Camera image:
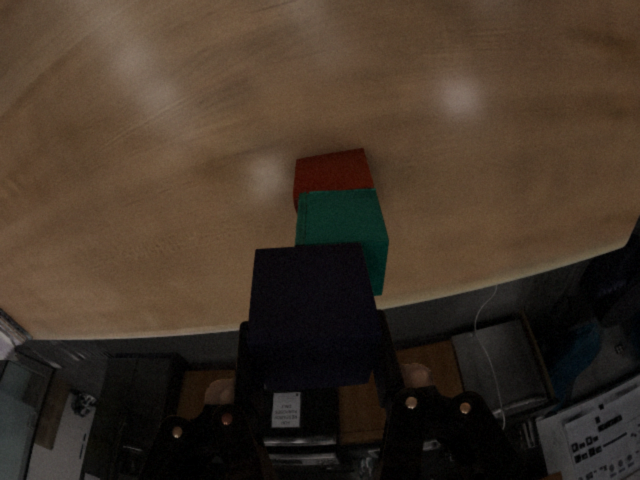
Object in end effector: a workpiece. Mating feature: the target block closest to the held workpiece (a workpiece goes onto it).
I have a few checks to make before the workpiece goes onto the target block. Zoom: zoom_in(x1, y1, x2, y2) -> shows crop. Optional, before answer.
zoom_in(140, 110, 450, 420)
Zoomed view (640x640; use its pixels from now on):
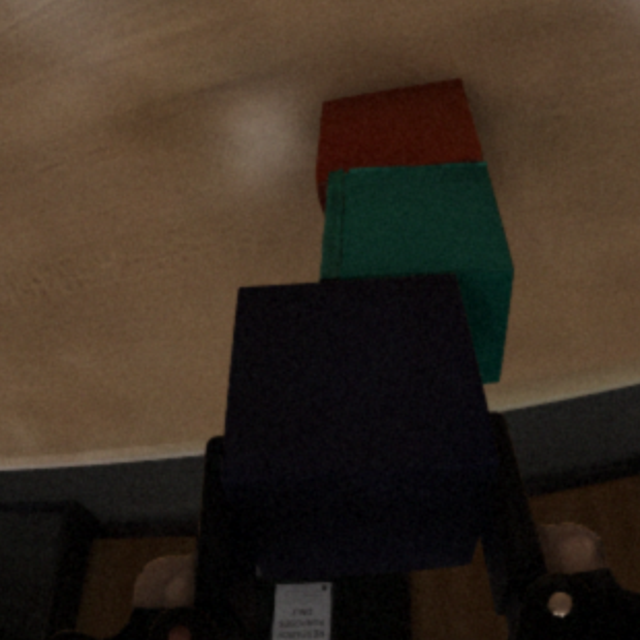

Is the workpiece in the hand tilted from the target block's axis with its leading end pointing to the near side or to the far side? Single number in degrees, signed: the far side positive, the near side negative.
1

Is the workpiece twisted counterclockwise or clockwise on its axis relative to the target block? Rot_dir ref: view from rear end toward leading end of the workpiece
Clockwise

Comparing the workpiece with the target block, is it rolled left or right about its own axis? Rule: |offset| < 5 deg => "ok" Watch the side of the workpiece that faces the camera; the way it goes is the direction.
ok

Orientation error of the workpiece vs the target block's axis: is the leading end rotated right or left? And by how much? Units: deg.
3 deg left
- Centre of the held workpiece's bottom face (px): x=351, y=351
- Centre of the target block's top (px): x=418, y=337
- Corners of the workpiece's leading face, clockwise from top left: x=237, y=285, x=456, y=272, x=443, y=401, x=267, y=413
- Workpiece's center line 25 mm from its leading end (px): x=357, y=433
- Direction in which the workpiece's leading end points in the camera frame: [-0.07, -0.67, 0.74]
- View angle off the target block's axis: 49 deg
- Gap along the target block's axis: 4 mm
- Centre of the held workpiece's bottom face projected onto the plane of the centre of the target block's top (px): x=351, y=339
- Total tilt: 3 deg
